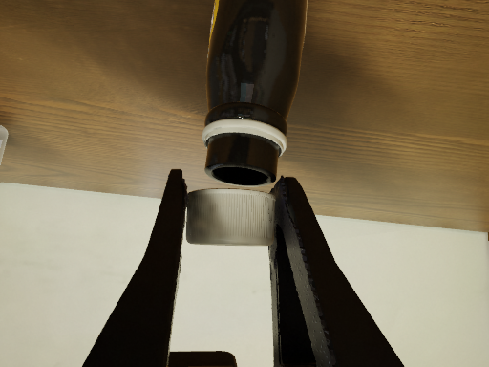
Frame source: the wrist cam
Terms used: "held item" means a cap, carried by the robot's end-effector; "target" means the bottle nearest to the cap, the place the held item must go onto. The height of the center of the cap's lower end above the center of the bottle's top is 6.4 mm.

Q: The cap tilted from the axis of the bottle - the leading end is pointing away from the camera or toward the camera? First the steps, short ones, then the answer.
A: If it were straight, the cap would be seen about 76° from end-on
It's seen about 81° from end-on
Its rear end leans 81 - 76 = 5° away from the camera, so its leading end points toward the camera
So: Toward
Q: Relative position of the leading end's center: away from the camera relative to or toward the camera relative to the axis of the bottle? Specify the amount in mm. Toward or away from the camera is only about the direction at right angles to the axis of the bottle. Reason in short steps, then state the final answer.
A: Leading end at (231, 196), bottle at (240, 177)
Gap along the axis ≈ 6.4 mm
Pushed straight on, it lands at (233, 177)
Its miss has a component of 1.5 px away from the camera
Scale that way ≈ 0.88 px/mm
Offset = 1.5 / 0.88 = 1.7 mm
So: Away, 1.7 mm
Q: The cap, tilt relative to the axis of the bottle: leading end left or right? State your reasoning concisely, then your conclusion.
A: Leading end at (231, 196)
10 mm back along its center line: (230, 225)
If it were straight, that would be at (227, 225)
The difference has a component of 2.6 px right
At about 3.04 px/mm, that's 2.6 / 3.04 = 0.9 mm
Its rear end leans asin(0.9 / 10) = 5° that way, so its leading end points left
So: Left
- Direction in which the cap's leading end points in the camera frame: [0.02, -0.98, 0.19]
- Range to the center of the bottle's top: 11.8 cm
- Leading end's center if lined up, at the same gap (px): (238, 195)
